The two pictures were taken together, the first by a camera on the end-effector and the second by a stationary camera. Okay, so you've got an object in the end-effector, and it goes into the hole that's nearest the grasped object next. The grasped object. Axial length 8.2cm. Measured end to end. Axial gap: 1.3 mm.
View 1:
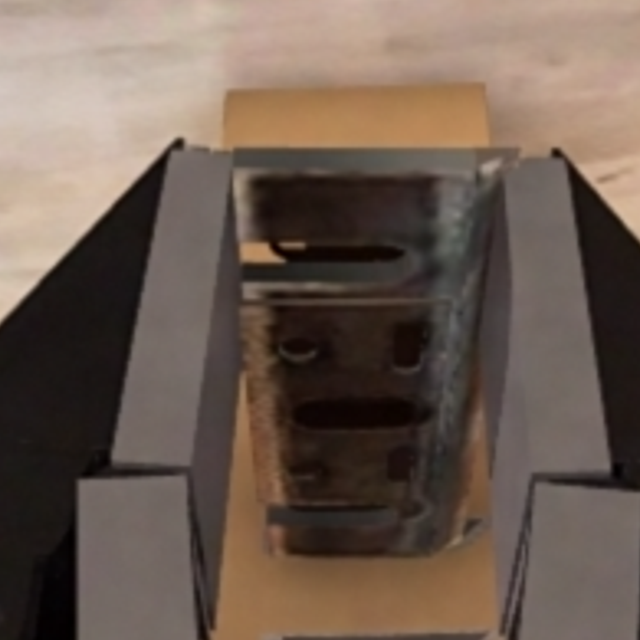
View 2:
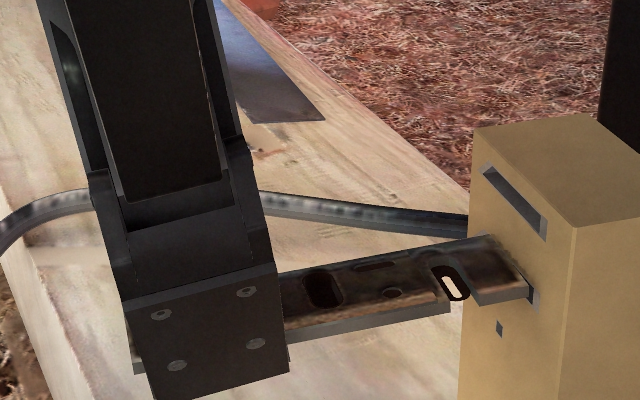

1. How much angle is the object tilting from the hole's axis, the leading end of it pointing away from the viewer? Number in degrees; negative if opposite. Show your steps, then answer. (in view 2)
Leading end at (504, 259)
50 mm back along its center line: (278, 303)
If it were straight, that would be at (281, 298)
The difference has a component of 3.9 px away from the viewer
At about 1.0 px/mm, that's 3.9 / 1.0 = 3.9 mm
Its rear end leans asin(3.9 / 50) = 4° that way, so its leading end points toward the viewer
Final answer: -4
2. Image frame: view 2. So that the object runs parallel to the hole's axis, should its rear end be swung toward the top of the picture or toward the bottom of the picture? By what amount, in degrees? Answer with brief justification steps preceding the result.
Leading end at (504, 259)
50 mm back along its center line: (278, 303)
If it were straight, that would be at (281, 298)
The difference has a component of 5.0 px toward the bottom of the picture
At about 4.86 px/mm, that's 5.0 / 4.86 = 1.0 mm
Its rear end leans asin(1.0 / 50) = 1° that way, so its leading end points toward the top of the picture
Final answer: Up, 1°
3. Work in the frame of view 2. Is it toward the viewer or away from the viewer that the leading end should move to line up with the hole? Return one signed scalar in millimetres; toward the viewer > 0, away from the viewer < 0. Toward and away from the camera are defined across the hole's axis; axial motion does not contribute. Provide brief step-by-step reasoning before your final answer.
View 2: leading end at (504, 259), hole at (504, 263)
View 1: leading end at (366, 550), hole at (383, 536)
Let g be the gap along the axis, d the offset away from view 2's camera, and s the offset downward in view 2
s ≈ -0.9 mm
In view 2 it looks -0.2 mm out along the axis: 0.92 g + 0.4 d = -0.2
In view 1 it looks -2.5 mm across the axis (right is positive): 0.85 d - 0.53 s = -2.5
Solving: g = 1.3 mm, d = -3.5 mm
Final answer: -3.5
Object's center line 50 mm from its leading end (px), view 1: (373, 351)
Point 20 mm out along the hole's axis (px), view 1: (379, 476)
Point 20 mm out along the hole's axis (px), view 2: (419, 278)
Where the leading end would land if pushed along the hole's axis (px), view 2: (510, 258)
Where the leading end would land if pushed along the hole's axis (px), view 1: (366, 554)
